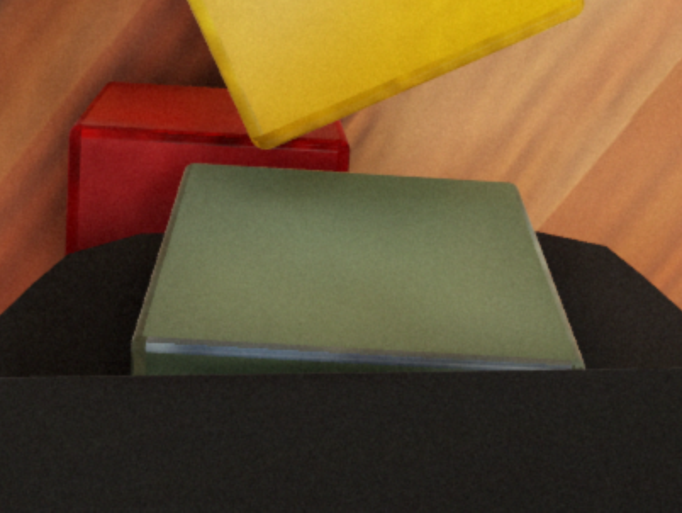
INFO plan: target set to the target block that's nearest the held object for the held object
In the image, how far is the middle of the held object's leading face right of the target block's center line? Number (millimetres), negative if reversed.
14
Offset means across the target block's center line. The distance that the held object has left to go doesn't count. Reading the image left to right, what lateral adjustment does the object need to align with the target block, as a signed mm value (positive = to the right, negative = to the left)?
-14 mm
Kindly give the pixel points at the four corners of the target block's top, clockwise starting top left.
(67, 124), (352, 141), (332, 399), (58, 388)
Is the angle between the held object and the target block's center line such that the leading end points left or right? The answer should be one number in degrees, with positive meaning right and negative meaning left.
4
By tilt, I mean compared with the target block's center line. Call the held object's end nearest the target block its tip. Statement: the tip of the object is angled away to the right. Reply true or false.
true
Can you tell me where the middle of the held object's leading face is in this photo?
(341, 315)
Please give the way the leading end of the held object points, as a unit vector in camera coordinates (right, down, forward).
[0.00, -0.36, 0.93]
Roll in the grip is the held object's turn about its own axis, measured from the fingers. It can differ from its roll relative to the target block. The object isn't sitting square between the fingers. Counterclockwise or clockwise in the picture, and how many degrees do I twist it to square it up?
Counterclockwise, 4°
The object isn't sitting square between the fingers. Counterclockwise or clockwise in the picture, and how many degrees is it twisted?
Clockwise, 4°
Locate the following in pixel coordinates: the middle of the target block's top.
(203, 266)
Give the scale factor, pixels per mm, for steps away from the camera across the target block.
8.9
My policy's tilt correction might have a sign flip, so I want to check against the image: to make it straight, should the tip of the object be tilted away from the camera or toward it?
The tip should be tilted away from the camera.
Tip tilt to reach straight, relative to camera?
10° away from the camera.
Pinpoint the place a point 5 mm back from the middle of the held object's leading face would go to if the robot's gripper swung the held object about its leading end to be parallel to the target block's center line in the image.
(345, 336)
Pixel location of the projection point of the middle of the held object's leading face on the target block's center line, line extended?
(193, 336)
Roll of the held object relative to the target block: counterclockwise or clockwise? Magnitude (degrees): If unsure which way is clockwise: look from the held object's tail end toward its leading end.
Counterclockwise, 1°
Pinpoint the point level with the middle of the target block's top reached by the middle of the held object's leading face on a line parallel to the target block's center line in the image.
(328, 248)
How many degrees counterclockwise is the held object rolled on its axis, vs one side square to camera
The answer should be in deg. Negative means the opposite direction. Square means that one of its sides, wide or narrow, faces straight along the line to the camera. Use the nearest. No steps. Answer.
-4
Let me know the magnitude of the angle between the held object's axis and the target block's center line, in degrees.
11°
